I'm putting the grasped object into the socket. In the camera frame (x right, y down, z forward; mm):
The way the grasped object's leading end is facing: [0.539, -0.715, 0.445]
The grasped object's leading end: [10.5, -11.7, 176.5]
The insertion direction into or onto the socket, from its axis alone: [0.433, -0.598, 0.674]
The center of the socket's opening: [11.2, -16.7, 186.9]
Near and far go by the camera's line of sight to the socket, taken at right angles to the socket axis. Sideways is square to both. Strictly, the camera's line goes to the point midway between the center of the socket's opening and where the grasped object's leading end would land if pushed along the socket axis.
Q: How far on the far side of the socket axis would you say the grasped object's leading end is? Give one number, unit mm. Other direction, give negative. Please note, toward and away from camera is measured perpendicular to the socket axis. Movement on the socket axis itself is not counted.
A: -4.6
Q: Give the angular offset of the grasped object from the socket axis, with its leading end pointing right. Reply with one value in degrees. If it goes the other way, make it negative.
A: +1
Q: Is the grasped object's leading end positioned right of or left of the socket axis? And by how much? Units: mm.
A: Right, 2.4 mm
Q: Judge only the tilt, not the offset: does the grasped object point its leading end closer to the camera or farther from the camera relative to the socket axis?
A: Closer
